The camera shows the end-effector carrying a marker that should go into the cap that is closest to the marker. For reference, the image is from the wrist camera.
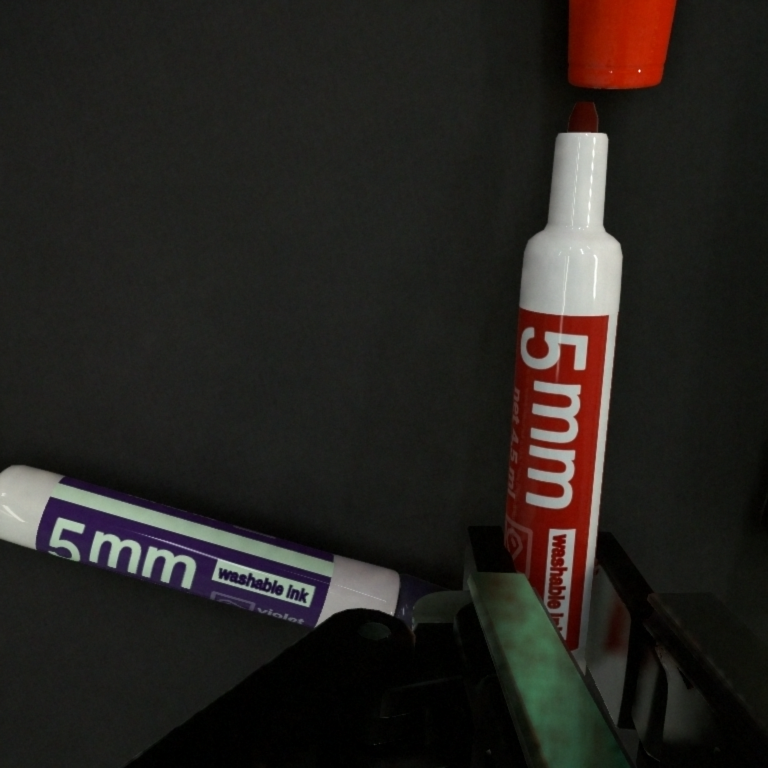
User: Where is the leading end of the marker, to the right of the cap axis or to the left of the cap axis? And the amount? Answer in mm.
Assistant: 5 mm left
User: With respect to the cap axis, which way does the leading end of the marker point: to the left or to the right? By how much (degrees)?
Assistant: 1 degree left
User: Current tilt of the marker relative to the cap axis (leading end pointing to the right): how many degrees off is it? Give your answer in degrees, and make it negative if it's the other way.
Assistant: -1
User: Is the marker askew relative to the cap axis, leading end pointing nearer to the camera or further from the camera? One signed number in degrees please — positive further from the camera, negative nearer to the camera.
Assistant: 13
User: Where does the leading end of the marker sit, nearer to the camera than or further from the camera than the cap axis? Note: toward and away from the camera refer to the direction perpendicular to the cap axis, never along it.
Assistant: Nearer
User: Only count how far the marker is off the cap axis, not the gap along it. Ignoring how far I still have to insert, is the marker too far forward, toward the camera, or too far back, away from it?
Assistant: It's too far forward.
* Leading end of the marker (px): (584, 102)
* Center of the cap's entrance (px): (613, 83)
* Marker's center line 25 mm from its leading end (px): (573, 251)
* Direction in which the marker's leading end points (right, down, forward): [0.02, -0.97, -0.25]
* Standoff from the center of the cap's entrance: 2 mm
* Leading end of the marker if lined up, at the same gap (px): (612, 97)
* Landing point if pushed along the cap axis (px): (586, 87)
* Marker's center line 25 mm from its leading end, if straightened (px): (572, 245)
